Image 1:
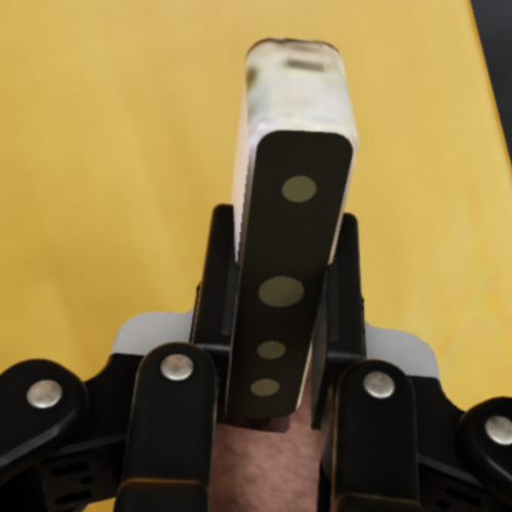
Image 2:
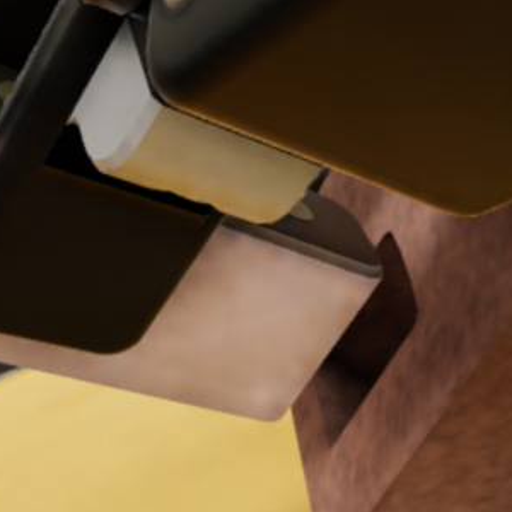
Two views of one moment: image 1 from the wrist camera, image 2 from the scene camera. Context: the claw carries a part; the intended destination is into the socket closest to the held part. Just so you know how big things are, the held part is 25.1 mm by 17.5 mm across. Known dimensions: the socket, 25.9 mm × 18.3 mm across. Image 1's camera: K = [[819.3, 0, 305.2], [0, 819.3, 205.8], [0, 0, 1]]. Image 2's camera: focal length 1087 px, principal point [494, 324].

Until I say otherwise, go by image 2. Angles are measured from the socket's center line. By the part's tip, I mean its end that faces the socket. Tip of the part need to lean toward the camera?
Yes

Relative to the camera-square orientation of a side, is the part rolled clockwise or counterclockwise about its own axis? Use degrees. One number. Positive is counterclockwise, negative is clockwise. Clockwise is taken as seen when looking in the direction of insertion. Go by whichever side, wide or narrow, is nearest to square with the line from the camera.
-29

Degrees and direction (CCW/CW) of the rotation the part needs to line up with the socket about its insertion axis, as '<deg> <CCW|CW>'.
7 CW

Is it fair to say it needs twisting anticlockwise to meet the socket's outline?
No

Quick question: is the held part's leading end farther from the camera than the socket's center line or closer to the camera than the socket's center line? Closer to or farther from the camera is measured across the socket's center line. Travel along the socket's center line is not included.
Closer

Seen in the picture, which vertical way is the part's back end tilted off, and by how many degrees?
Up, 3°

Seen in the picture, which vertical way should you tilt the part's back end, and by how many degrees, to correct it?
Down, 3°
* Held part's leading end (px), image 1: [256, 373]
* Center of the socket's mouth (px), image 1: [252, 385]
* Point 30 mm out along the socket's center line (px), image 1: [280, 291]
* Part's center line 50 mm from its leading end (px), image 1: [281, 216]
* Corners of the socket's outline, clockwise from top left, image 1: [219, 340], [291, 353], [289, 435], [208, 422]
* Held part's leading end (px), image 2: [323, 314]
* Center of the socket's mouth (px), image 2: [360, 337]
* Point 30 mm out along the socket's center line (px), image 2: [138, 283]
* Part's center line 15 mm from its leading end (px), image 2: [223, 283]
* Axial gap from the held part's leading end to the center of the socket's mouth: 6.7 mm
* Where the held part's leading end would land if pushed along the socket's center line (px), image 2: [369, 326]
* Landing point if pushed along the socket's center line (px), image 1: [250, 393]
